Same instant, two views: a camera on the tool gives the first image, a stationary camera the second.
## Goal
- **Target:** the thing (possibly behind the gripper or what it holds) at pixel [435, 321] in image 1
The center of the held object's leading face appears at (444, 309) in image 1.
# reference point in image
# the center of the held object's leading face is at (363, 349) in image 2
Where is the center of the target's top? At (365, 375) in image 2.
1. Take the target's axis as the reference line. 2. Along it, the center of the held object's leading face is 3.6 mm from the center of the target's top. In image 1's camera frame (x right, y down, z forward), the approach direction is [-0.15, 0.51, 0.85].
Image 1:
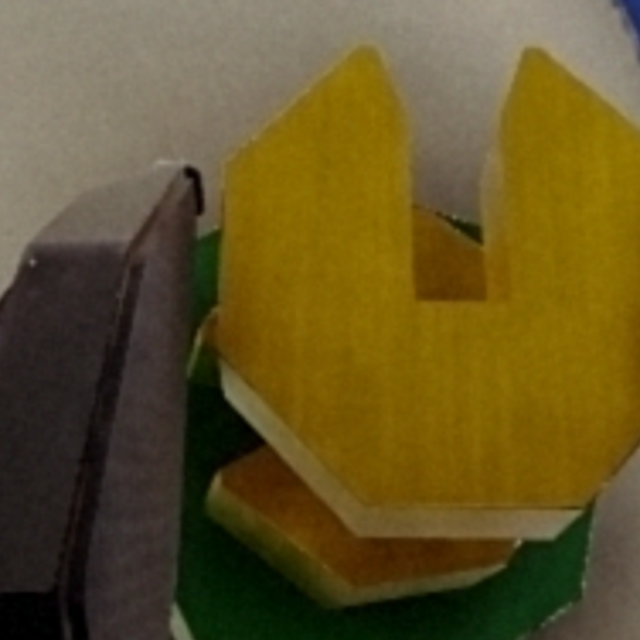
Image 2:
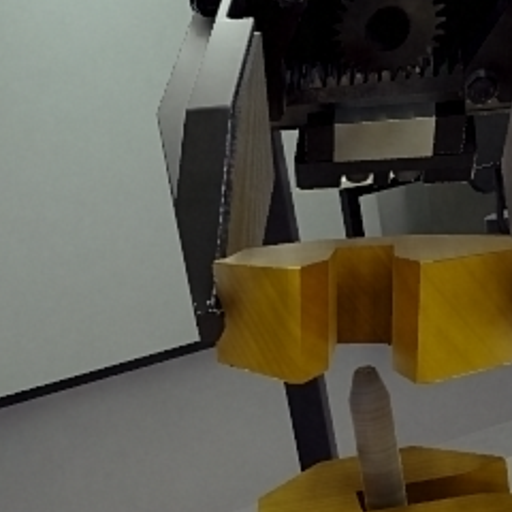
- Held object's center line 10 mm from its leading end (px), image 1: (456, 268)
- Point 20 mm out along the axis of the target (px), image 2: (341, 224)
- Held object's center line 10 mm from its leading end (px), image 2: (363, 272)
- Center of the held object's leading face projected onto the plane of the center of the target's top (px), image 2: (367, 374)
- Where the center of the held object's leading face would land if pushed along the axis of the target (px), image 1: (433, 323)
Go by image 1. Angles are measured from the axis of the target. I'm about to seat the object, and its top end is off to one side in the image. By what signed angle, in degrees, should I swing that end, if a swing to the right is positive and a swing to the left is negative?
9°
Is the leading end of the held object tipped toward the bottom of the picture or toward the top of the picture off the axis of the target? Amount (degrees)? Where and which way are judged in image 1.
Up, 2 degrees
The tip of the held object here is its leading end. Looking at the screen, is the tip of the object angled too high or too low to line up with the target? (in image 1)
Too high
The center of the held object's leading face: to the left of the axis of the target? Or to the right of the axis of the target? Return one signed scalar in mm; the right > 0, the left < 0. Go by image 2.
0.2
